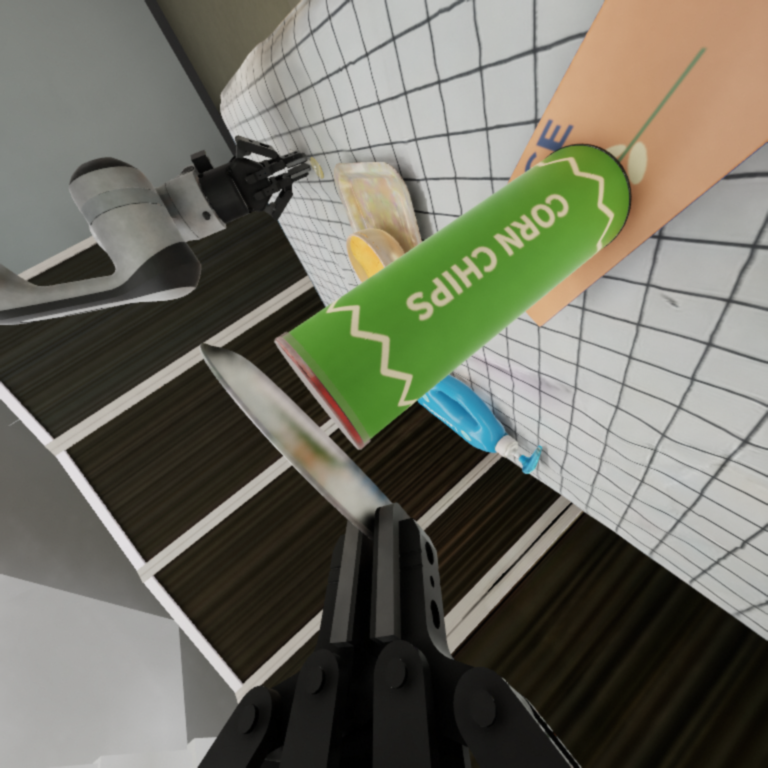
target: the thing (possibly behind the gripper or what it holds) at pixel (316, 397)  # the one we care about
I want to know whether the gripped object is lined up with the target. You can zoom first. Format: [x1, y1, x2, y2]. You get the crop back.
[190, 240, 530, 580]
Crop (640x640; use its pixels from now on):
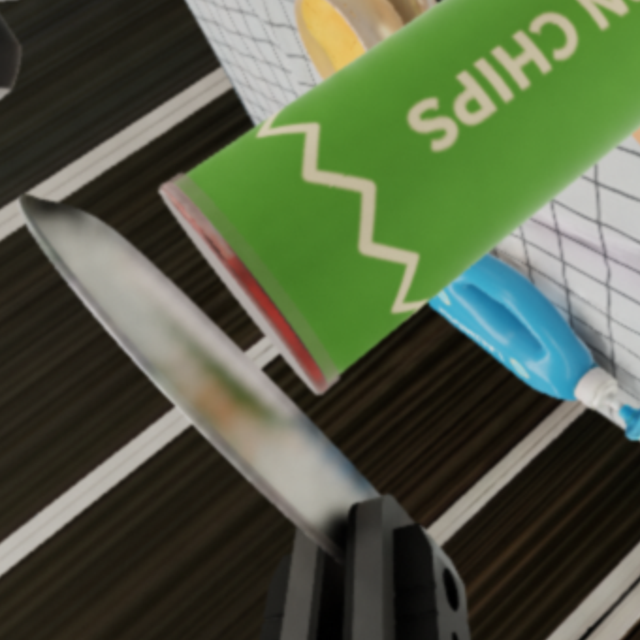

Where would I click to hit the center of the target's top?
(238, 295)

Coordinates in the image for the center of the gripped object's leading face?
(254, 368)

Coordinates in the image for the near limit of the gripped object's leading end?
(259, 386)

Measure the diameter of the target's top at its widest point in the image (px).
265

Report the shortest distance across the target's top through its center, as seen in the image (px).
9

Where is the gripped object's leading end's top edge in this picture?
(102, 216)

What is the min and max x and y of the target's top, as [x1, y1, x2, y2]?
[156, 188, 319, 397]

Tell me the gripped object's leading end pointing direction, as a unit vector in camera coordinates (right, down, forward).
[0.69, -0.69, 0.21]

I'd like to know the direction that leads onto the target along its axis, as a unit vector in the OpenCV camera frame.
[0.77, -0.60, 0.22]

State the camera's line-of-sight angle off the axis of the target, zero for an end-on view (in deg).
88

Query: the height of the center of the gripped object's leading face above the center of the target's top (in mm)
8.4

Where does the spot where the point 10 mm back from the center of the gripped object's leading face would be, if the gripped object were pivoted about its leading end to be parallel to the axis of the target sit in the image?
(224, 392)

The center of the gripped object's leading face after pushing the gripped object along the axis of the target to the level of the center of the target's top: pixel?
(279, 348)

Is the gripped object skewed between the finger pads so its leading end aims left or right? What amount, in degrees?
53° right

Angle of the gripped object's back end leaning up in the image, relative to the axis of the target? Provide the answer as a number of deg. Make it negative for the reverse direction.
-6

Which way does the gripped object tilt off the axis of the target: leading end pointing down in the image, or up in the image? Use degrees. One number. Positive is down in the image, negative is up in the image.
-6
